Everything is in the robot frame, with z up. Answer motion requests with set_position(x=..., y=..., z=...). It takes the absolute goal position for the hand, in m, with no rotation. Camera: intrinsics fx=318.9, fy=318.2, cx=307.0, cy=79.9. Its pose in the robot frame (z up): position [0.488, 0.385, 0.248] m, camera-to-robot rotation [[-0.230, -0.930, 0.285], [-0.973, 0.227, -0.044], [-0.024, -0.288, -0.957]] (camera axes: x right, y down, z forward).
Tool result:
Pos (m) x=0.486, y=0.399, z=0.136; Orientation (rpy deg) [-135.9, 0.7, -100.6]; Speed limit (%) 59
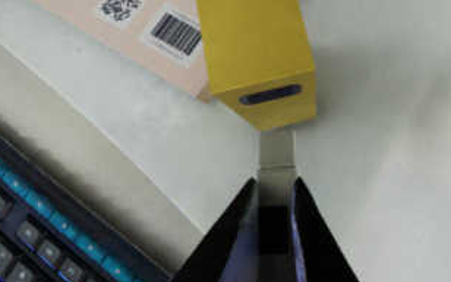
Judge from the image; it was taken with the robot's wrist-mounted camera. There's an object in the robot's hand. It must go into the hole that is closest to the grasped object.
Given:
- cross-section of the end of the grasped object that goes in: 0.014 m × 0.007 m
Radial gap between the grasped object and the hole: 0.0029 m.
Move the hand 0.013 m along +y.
set_position(x=0.486, y=0.412, z=0.136)
